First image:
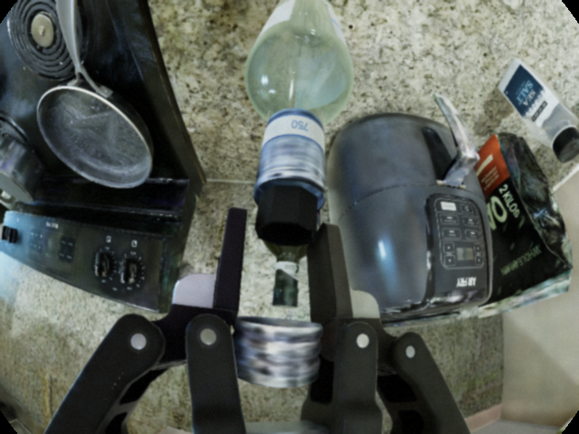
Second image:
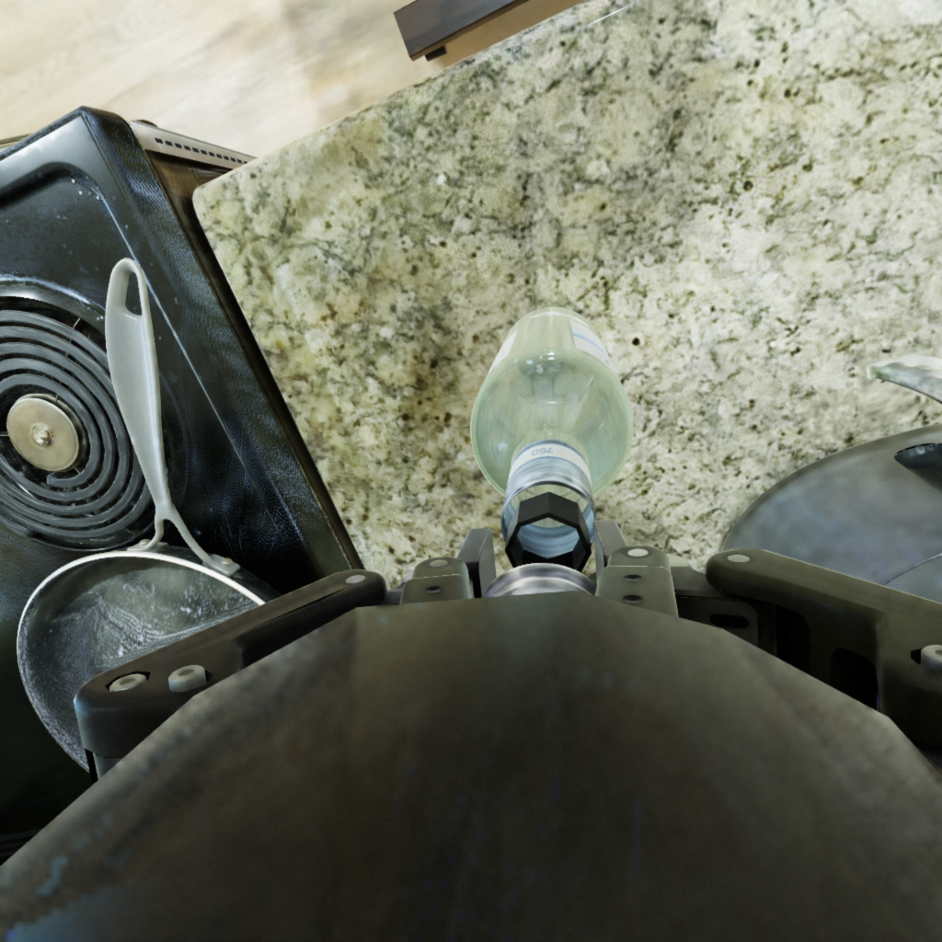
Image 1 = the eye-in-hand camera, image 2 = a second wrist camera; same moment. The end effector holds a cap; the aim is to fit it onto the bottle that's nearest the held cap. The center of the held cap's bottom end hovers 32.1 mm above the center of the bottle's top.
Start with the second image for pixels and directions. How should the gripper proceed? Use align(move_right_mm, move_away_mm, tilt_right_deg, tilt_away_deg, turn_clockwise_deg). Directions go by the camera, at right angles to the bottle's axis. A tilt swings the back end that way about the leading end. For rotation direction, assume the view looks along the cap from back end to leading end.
align(0.9, 1.7, -2, -8, 0)

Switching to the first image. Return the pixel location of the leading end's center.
[278, 321]

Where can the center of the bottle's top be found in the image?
[286, 235]

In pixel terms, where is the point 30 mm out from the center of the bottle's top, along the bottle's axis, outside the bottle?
[279, 315]

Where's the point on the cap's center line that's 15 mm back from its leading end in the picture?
[274, 364]

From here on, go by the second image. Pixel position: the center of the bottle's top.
[547, 551]

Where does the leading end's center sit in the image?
[542, 611]

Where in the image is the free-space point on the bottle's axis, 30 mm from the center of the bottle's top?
[546, 612]

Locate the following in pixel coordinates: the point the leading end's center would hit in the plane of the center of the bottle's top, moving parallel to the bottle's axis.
[544, 545]

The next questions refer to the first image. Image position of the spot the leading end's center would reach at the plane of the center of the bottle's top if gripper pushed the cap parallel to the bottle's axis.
[285, 233]

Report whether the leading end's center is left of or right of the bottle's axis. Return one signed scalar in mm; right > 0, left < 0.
-0.3
